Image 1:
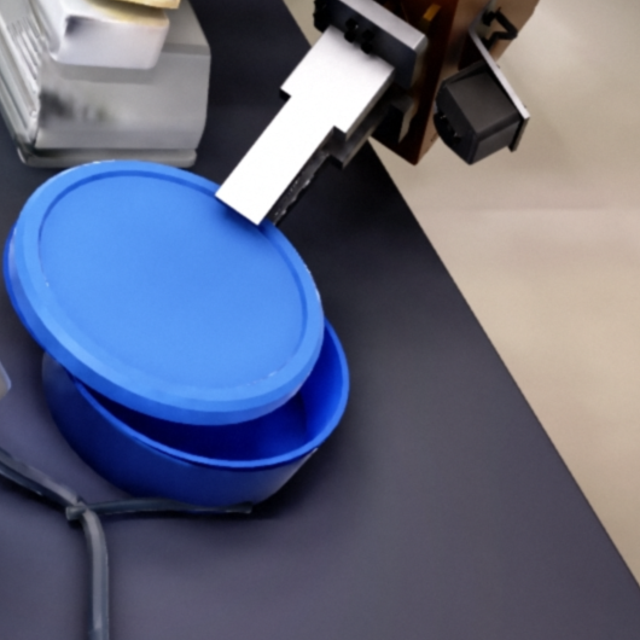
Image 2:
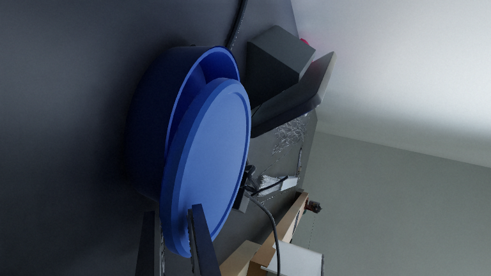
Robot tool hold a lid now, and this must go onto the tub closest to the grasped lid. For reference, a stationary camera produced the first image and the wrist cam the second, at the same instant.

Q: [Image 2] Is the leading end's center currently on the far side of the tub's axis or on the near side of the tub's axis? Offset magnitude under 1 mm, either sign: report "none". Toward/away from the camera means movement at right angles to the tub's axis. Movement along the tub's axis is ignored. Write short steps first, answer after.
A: Image 2: leading end at (208, 164), tub at (211, 131)
Image 1: leading end at (167, 293), tub at (203, 342)
Let g be the gap along the axis, d the offset away from image 2's camera, and s the offset downward in image 2
s ≈ 18.3 mm
In image 2 it looks 2.9 mm out along the axis: 0.92 g + 0.39 d - 0.02 s = 2.9
In image 1 it looks -15.7 mm across the axis (right is positive): -0.81 d - 0.59 s = -15.7
Solving: g = 1.0 mm, d = 6.1 mm
=> Far side

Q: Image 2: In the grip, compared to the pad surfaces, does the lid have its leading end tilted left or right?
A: Left

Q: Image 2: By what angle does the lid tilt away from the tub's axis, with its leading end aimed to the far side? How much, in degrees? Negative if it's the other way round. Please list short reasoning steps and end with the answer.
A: Leading end at (208, 164)
10 mm back along its center line: (224, 168)
If it were straight, that would be at (224, 168)
The difference has a component of 0.0 px to the near side
At about 0.57 px/mm, that's 0.0 / 0.57 = 0.0 mm
Its back end leans asin(0.0 / 10) = 0° that way
=> 0
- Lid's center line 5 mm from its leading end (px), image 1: (172, 281)
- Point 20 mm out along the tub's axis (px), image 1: (226, 295)
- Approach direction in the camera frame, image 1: [-0.39, 0.67, 0.63]
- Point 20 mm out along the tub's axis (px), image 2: (244, 139)
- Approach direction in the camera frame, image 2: [-0.94, -0.22, 0.28]
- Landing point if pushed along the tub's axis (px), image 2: (206, 163)
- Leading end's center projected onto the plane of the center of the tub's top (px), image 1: (166, 296)
